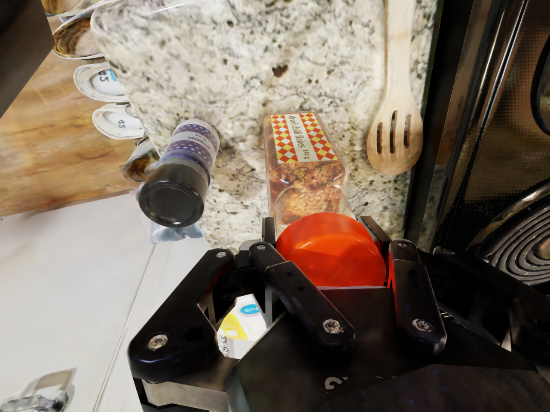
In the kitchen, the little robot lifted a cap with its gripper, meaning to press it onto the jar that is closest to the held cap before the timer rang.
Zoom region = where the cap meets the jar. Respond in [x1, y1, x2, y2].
[240, 150, 410, 320]
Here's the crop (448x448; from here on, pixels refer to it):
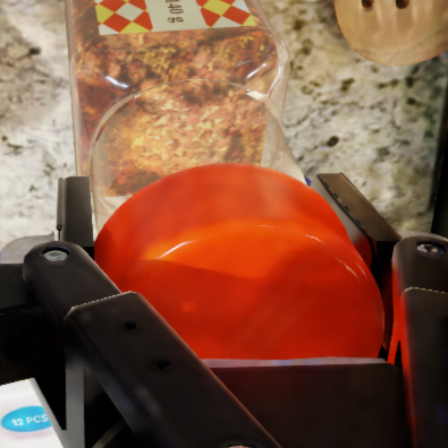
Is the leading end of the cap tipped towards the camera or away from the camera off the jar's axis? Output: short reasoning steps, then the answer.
Leading end at (216, 278)
20 mm back along its center line: (236, 342)
If it were straight, that would be at (239, 358)
The difference has a component of 14.2 px towards the camera
At about 2.91 px/mm, that's 14.2 / 2.91 = 4.9 mm
Its back end leans asin(4.9 / 20) = 14° that way, so its leading end points away from the camera
=> away
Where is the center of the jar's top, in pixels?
(203, 220)
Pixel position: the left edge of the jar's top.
(99, 248)
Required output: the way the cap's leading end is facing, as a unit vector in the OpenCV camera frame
[-0.02, -0.43, 0.90]
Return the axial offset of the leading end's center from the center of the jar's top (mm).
17.6
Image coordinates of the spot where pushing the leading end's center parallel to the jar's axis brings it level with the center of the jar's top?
(200, 220)
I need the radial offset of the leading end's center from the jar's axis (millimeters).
0.7
